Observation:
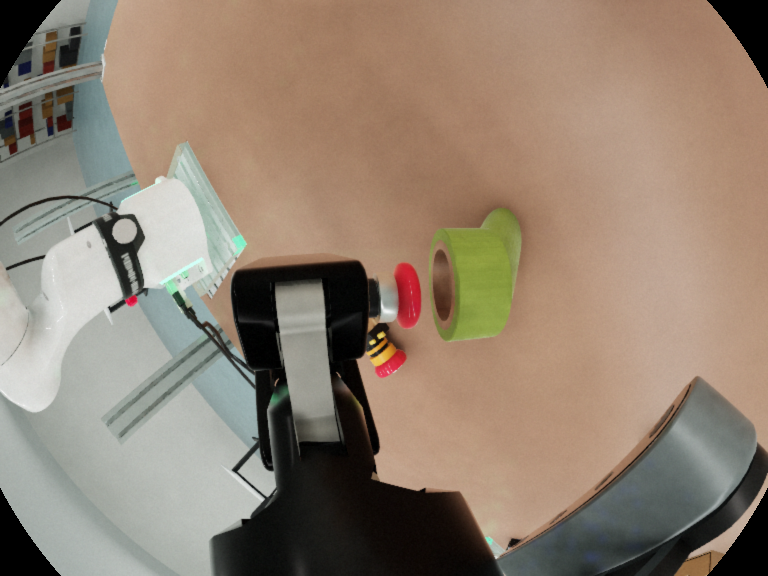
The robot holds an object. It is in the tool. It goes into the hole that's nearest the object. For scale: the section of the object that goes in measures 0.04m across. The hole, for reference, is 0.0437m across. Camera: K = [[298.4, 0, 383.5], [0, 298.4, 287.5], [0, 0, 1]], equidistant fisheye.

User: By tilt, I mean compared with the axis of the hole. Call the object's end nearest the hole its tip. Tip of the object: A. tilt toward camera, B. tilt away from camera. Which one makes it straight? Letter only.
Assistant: A
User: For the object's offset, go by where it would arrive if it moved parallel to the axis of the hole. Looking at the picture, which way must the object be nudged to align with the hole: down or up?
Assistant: Up
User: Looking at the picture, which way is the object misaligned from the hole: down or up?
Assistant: Down
